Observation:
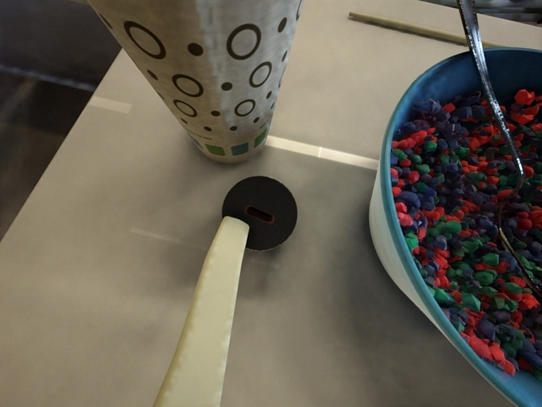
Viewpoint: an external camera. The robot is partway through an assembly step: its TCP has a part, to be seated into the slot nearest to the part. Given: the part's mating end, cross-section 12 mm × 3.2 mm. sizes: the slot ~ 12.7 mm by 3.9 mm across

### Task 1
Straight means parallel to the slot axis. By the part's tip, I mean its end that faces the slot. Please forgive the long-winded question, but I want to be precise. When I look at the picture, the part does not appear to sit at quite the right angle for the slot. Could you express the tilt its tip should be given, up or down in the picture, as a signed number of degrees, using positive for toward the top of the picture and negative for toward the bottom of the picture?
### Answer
-10°
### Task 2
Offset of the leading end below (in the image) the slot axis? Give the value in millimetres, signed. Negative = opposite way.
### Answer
2.1
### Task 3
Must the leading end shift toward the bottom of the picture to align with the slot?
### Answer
no
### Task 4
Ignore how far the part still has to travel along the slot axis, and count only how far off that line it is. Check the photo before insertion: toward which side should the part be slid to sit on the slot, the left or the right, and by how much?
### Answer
The right, 9.8 mm
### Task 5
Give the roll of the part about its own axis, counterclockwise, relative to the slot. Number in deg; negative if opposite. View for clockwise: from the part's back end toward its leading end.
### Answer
-2
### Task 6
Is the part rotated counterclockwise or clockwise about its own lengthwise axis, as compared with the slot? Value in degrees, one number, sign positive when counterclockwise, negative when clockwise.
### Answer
-2
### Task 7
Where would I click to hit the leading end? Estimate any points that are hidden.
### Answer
(237, 221)
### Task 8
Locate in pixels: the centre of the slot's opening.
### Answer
(259, 214)
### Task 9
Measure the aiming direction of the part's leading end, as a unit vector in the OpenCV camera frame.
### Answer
[0.00, -0.30, 0.95]
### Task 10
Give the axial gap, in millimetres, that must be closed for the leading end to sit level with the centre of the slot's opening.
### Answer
Can't tell exactly when looking along the axis: about 2 to 13 mm. A look from the side would help.
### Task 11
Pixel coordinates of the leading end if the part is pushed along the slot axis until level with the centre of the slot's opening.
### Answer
(238, 218)
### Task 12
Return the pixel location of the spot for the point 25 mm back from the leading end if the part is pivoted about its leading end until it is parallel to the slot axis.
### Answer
(224, 238)
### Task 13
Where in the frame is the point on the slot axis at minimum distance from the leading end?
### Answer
(258, 216)
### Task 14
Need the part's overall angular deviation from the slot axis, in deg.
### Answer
10
